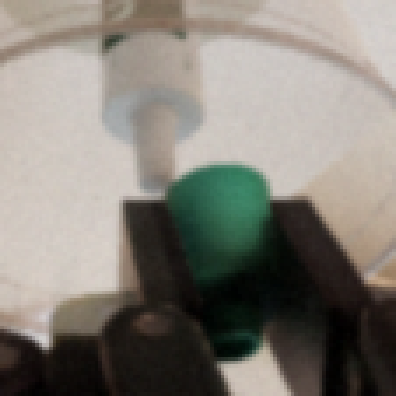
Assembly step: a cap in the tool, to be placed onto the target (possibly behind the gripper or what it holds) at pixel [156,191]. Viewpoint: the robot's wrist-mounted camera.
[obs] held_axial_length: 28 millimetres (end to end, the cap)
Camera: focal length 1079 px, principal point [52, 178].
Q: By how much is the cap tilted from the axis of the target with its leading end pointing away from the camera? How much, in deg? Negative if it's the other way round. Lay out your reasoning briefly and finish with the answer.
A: Leading end at [214, 193]
20 mm back along its center line: [224, 303]
If it were straight, that would be at [225, 303]
The difference has a component of 0.2 px farther from the camera
At about 3.3 px/mm, that's 0.2 / 3.3 = 0.1 mm
Its rear end leans asin(0.1 / 20) = 0° that way
=> 0
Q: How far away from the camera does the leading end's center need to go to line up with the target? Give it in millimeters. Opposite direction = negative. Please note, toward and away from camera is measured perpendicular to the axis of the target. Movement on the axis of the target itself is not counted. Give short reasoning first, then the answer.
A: Leading end at [214, 193], target at [156, 191]
Gap along the axis ≈ 2.9 mm
Pushed straight on, it lands at [213, 179]
Its miss has a component of 8.2 px closer to the camera
Scale that way ≈ 3.56 px/mm
Offset = 8.2 / 3.56 = 2.3 mm
=> 2.3
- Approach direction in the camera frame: [0.01, -0.81, 0.59]
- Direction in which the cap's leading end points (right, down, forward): [0.01, -0.81, 0.59]
